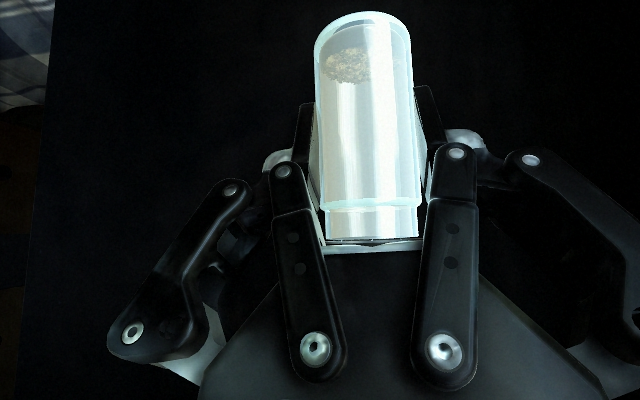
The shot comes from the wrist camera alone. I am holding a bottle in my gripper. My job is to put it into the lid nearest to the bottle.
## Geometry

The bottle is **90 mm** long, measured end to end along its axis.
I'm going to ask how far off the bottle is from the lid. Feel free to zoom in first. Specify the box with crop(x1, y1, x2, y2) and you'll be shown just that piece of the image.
crop(220, 0, 520, 300)
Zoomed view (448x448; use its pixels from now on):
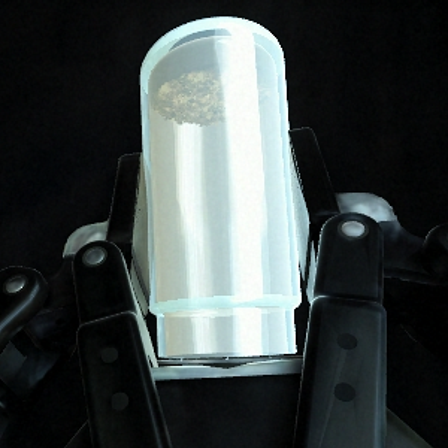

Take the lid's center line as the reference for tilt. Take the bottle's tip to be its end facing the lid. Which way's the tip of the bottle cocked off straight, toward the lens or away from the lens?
Away

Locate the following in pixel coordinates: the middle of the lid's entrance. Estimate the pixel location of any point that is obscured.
(232, 358)

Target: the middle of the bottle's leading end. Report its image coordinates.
(225, 354)

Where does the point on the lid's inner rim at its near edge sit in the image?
(233, 360)

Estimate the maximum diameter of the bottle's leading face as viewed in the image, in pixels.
137

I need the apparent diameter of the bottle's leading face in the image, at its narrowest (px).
6

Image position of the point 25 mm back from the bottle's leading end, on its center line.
(220, 268)

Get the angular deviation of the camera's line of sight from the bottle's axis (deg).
88

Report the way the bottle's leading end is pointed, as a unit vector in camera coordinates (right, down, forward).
[0.04, 0.99, -0.09]

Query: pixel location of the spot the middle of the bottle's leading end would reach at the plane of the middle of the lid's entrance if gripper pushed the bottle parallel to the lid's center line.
(225, 358)

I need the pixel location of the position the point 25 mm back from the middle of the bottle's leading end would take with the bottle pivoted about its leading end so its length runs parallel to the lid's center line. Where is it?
(220, 268)

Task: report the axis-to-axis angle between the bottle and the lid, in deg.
2
